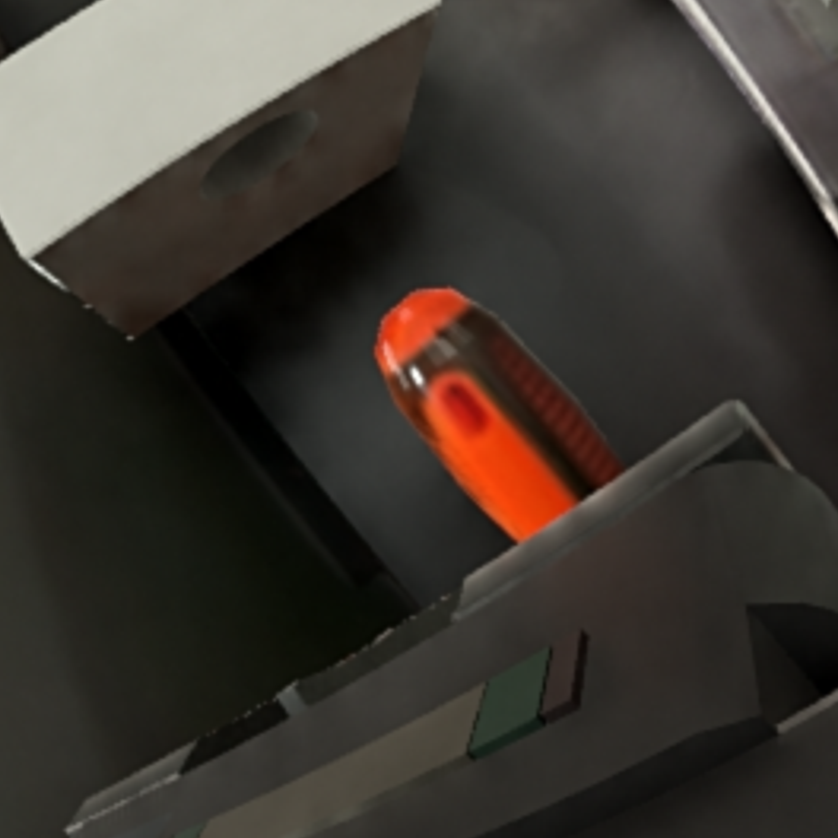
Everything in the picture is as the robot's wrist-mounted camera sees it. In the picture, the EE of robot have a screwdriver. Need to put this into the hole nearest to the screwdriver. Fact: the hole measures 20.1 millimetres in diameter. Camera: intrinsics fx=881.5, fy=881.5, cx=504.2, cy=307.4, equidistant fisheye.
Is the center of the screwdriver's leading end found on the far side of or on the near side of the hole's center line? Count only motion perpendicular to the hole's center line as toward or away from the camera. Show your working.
Leading end at (398, 304), hole at (259, 156)
Gap along the axis ≈ 29.5 mm
Pushed straight in, it lands at (276, 131)
Its miss has a component of 10.1 px to the near side
Scale that way ≈ 2.35 px/mm
Offset = 10.1 / 2.35 = 4.3 mm
Answer: Near side

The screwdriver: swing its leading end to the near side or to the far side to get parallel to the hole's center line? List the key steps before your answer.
If it were straight, the screwdriver would be seen about 84° from end-on
It's seen about 90° from end-on
Its rear end leans 90 - 84 = 6° to the far side, so its leading end points to the near side
Answer: Far side

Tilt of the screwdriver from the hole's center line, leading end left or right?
Left

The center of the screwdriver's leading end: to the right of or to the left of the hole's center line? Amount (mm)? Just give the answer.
Right, 4.0 mm

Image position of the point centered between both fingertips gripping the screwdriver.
(630, 539)

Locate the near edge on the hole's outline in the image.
(244, 136)

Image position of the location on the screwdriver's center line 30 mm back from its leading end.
(544, 472)

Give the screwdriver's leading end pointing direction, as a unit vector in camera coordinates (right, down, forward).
[-0.65, -0.76, -0.09]

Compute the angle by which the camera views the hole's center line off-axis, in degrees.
71°

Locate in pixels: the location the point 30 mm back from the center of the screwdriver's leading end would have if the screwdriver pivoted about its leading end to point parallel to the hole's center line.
(532, 488)
